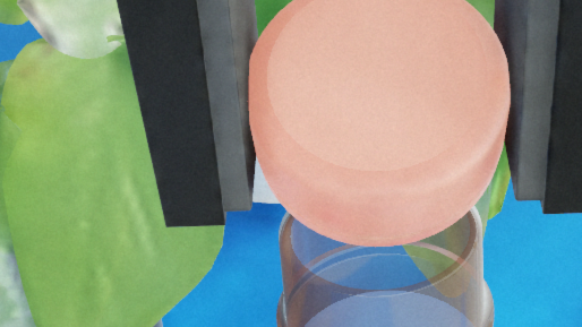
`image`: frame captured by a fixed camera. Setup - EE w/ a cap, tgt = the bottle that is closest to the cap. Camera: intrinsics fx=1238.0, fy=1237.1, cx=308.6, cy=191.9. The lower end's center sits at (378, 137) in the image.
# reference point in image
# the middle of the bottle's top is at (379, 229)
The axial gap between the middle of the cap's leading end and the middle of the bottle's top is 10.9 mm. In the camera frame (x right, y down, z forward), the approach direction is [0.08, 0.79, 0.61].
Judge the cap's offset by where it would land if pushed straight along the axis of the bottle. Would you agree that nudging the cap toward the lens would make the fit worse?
No
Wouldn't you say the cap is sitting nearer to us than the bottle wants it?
No
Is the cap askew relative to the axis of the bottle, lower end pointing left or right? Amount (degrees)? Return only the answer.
left, 1°
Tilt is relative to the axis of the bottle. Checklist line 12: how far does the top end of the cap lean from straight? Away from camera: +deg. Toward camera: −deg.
-26°
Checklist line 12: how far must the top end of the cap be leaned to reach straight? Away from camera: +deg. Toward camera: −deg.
26°
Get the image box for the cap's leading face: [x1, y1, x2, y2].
[257, 35, 500, 249]
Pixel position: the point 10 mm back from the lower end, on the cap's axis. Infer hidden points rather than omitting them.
(377, 95)
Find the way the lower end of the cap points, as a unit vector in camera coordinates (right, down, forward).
[0.06, 0.44, 0.90]
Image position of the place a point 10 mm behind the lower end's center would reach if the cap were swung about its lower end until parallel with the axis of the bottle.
(374, 67)
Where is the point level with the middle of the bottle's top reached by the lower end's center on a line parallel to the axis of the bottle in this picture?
(381, 207)
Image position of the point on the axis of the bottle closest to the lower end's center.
(376, 158)
